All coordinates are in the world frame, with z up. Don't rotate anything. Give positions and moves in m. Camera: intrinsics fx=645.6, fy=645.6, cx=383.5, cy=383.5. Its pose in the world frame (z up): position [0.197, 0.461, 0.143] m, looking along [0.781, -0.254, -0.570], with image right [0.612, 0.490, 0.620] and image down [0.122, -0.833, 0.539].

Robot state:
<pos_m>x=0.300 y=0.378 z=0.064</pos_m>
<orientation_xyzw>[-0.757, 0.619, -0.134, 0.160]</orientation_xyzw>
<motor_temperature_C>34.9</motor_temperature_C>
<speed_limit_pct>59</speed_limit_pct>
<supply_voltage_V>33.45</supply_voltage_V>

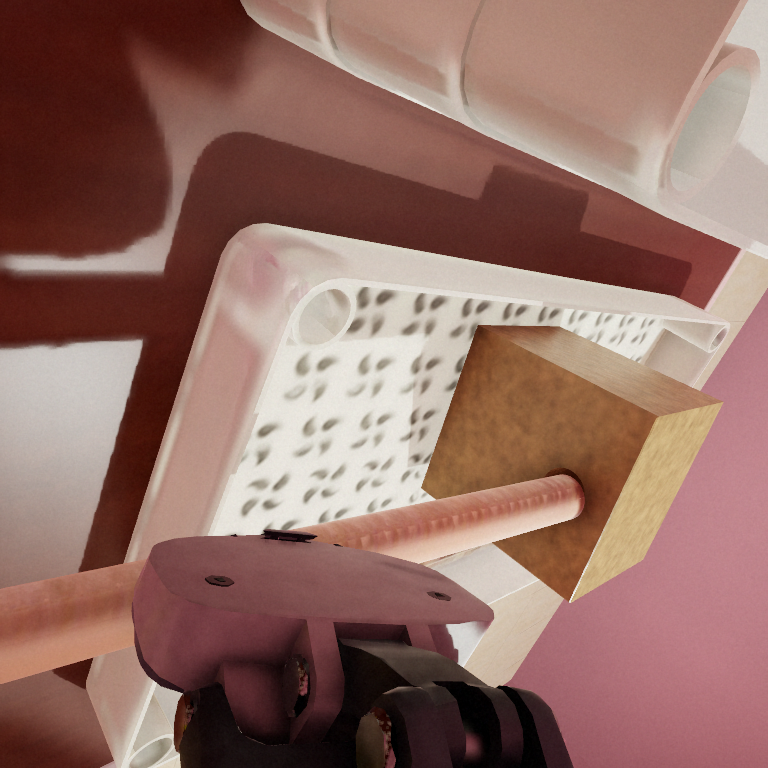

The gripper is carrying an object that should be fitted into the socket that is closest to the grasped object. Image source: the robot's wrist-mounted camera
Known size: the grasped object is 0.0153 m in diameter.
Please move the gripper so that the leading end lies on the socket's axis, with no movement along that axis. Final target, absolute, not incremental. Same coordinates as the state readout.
x=0.300 y=0.378 z=0.061
